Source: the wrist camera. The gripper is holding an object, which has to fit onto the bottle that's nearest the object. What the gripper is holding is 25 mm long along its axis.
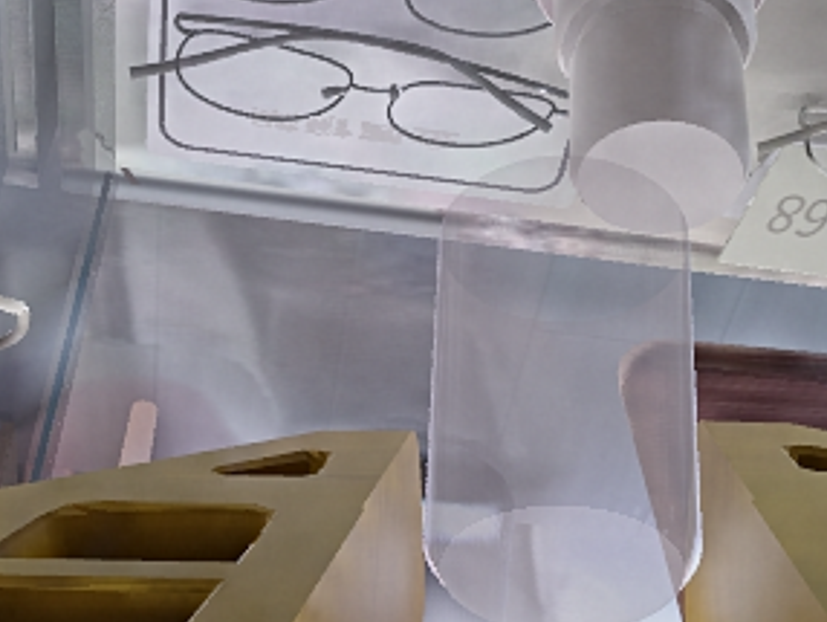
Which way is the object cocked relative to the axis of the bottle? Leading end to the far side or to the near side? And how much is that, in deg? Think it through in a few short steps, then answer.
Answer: If it were straight, the object would be seen about 49° from end-on
It's seen about 48° from end-on
Its back end leans 49 - 48 = 1° to the near side, so its leading end points to the far side
=> Far side, 1°
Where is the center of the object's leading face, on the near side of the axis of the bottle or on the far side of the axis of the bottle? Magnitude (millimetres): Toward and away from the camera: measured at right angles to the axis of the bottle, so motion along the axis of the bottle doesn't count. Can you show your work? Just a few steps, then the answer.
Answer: Leading end at [563, 243], bottle at [660, 179]
Gap along the axis ≈ 8.2 mm
Pushed straight on, it lands at [564, 153]
Its miss has a component of 28.5 px to the near side
Scale that way ≈ 10.01 px/mm
Offset = 28.5 / 10.01 = 2.8 mm
=> Near side, 2.8 mm
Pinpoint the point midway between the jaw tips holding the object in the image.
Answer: [562, 528]
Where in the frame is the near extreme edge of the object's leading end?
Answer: [559, 155]
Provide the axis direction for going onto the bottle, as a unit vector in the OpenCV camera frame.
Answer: [0.05, -0.77, 0.64]
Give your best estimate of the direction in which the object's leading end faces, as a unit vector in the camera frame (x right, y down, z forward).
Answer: [0.05, -0.76, 0.65]
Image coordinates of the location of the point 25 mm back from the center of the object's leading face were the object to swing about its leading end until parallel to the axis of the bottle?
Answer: [561, 574]
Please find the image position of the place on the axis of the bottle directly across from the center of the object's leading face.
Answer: [663, 269]
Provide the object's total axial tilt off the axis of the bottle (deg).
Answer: 1°
